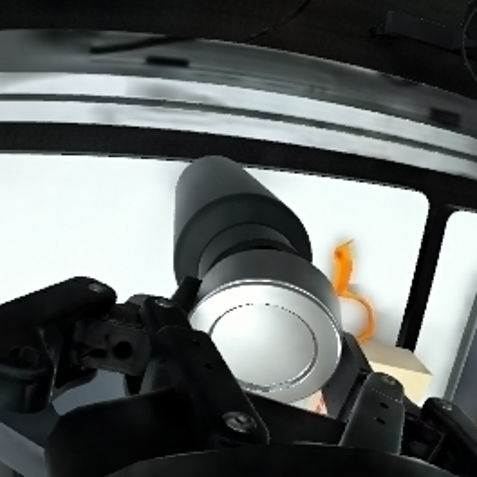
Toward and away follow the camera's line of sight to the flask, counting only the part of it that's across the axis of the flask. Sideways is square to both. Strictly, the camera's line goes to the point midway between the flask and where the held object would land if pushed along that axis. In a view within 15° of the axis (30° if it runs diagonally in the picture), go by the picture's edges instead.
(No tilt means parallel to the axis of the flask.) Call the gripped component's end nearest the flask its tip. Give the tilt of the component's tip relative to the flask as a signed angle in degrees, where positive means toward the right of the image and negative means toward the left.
+18°
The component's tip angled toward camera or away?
toward
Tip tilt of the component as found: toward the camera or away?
As found, the tip is tilted 4° toward the camera.
